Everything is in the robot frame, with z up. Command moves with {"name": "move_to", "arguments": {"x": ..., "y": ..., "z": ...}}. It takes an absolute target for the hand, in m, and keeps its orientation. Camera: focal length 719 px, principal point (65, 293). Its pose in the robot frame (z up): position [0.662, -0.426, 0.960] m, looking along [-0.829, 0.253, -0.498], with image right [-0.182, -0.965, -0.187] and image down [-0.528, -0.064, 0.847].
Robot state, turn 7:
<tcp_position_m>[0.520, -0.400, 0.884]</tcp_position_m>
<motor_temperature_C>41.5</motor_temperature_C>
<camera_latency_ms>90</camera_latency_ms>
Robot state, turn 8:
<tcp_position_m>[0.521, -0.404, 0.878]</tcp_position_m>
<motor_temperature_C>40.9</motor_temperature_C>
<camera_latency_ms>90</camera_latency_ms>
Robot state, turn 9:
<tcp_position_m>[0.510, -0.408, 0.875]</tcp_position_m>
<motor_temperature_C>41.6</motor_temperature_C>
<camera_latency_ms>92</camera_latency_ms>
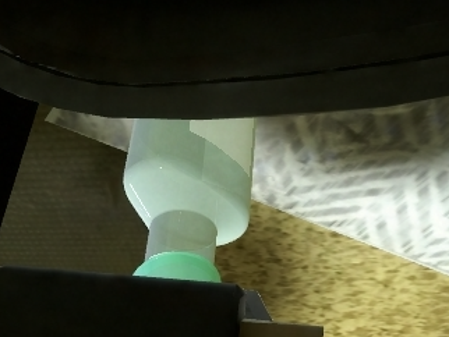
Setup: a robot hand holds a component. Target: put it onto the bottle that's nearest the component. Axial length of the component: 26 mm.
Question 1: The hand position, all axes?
[0.510, -0.408, 0.875]
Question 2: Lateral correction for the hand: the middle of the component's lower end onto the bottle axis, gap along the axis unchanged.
{"name": "move_to", "arguments": {"x": 0.508, "y": -0.408, "z": 0.875}}
